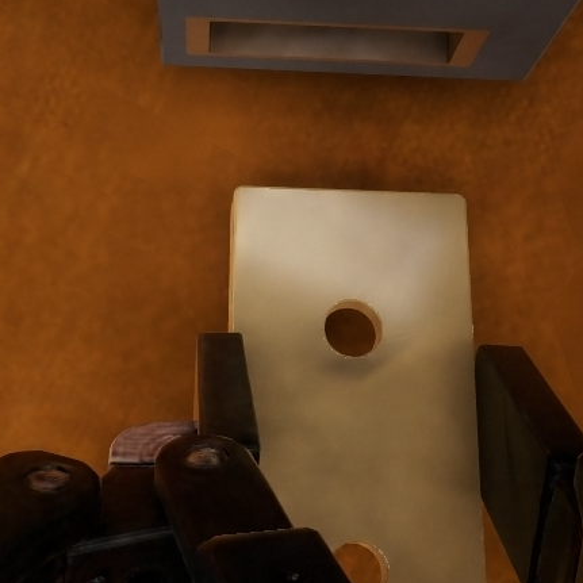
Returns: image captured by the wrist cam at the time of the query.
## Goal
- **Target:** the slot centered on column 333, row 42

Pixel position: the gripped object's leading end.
(346, 198)
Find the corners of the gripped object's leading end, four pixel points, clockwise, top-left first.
(233, 184), (466, 193), (451, 212), (230, 203)
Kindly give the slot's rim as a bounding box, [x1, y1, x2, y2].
[208, 20, 465, 63]
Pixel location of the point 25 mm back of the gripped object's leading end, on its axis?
(348, 338)
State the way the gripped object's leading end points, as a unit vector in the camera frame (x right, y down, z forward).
[0.02, -0.95, 0.30]
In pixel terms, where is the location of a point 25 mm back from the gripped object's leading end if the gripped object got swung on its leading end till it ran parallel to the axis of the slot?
(345, 338)
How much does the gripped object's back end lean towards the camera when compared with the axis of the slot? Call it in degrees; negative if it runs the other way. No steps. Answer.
1.1
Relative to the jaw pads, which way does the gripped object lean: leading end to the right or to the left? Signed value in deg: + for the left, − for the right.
-0.1
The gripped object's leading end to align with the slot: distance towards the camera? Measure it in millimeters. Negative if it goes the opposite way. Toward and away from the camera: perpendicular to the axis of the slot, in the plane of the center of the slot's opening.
16.3
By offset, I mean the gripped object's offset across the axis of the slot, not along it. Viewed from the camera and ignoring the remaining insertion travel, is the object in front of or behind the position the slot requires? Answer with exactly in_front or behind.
behind
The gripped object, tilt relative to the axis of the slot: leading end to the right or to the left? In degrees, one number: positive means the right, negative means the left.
-1.0
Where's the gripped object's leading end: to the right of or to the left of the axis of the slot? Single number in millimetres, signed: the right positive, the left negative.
2.3
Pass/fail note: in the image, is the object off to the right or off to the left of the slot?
Off to the right
